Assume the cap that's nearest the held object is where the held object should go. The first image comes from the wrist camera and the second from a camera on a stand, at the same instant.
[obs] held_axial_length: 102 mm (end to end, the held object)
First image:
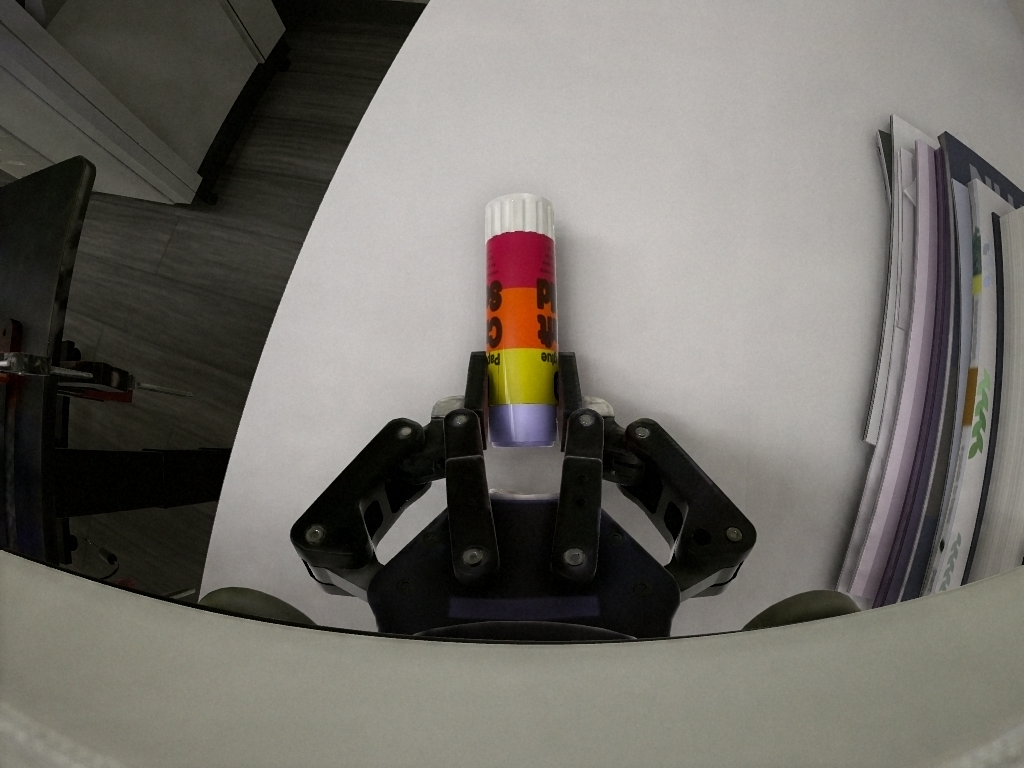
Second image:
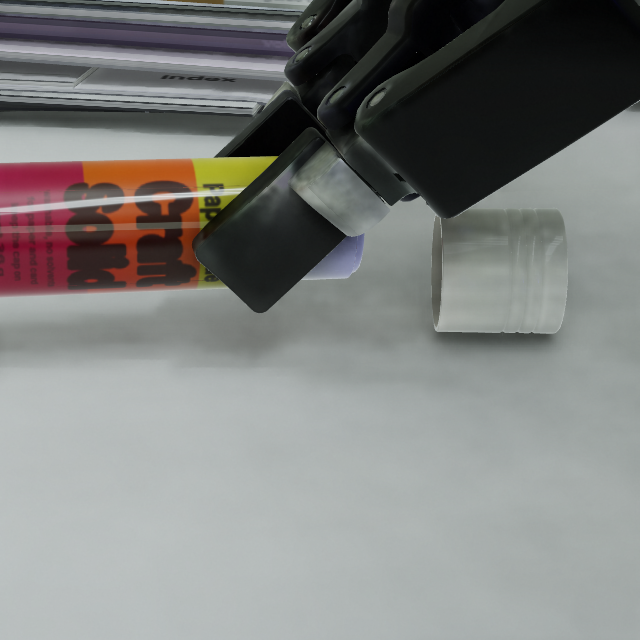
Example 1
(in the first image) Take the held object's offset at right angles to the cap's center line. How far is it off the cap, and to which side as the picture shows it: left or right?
3.8 mm to the left
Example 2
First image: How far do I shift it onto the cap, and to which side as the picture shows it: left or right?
3.8 mm to the right
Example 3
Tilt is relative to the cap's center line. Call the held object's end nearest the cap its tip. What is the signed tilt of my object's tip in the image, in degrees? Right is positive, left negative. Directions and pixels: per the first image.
10.7°
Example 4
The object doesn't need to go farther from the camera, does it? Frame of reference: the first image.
Yes, it does.
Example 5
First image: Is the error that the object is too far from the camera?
No
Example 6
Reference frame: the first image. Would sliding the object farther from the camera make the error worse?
No
